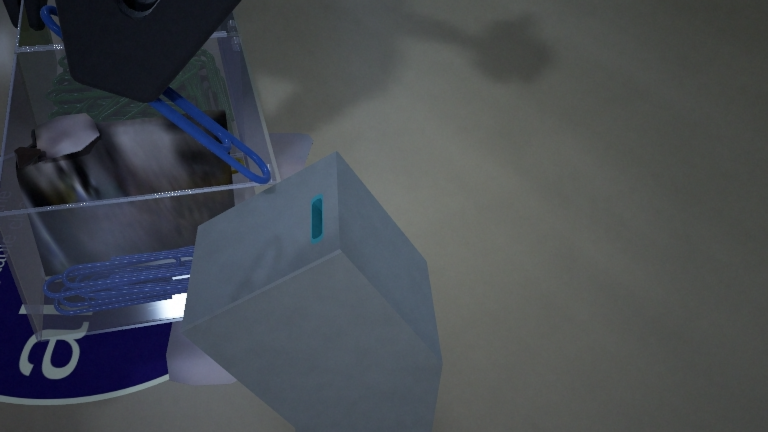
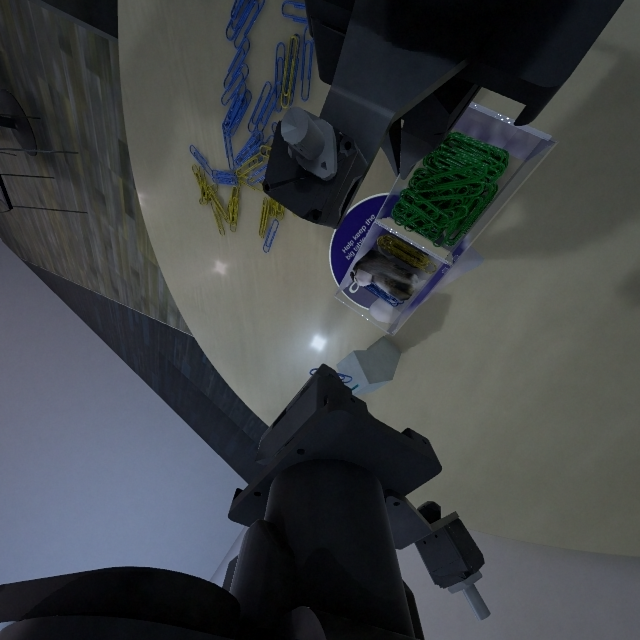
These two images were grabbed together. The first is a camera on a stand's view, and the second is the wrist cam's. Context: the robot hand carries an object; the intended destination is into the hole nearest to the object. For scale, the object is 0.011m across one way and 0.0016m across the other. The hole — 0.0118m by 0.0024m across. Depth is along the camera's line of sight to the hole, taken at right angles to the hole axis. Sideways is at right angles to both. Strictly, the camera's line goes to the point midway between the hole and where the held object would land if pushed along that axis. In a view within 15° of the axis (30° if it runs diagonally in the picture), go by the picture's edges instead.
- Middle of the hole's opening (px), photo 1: (317, 218)
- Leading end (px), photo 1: (270, 179)
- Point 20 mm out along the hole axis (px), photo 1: (254, 148)
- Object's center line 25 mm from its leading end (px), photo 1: (165, 99)
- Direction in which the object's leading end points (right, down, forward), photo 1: [0.72, 0.57, 0.40]
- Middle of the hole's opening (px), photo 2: (354, 387)
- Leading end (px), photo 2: (351, 380)
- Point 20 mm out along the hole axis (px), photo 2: (340, 390)
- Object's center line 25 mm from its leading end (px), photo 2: (332, 375)
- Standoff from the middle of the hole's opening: 8.7 mm
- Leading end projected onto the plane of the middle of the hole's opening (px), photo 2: (356, 379)
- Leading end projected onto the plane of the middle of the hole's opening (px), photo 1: (295, 207)

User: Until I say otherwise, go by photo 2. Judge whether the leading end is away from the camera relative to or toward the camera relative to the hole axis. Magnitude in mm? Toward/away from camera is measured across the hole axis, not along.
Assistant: 4.9 mm toward

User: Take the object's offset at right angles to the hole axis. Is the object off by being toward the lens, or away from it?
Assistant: Toward the lens, 4.9 mm.

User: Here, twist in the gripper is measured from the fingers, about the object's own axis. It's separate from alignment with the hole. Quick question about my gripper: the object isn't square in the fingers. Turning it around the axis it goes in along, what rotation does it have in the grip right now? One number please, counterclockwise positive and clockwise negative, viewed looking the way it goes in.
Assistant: -6°

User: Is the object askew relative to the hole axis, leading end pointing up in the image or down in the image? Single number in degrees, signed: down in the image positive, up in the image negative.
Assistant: 16

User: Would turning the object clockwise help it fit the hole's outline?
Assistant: Yes.

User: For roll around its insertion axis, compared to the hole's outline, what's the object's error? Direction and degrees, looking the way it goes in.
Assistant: Counterclockwise 9°
